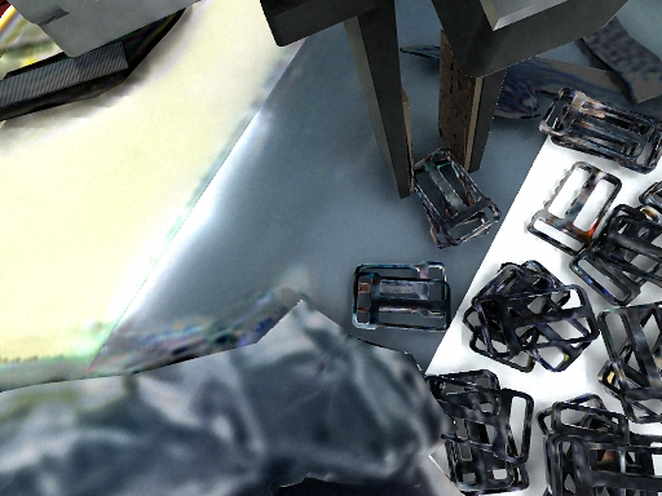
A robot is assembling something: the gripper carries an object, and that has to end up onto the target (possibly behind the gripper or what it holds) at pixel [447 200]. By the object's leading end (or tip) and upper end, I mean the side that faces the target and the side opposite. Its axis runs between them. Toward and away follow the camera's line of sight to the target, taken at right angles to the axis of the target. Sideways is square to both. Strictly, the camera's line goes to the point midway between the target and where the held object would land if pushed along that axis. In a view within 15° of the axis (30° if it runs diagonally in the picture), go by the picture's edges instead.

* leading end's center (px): (449, 195)
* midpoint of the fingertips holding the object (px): (426, 160)
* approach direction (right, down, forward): [0.17, 0.25, 0.95]
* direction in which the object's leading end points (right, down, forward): [0.16, 0.17, 0.97]
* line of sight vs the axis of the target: 24°
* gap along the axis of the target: 5.5 mm
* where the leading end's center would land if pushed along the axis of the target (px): (447, 201)
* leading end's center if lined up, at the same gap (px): (449, 194)

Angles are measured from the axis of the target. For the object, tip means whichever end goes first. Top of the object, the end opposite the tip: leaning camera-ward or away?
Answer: Camera-ward

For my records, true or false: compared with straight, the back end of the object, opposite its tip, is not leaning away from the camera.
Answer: True
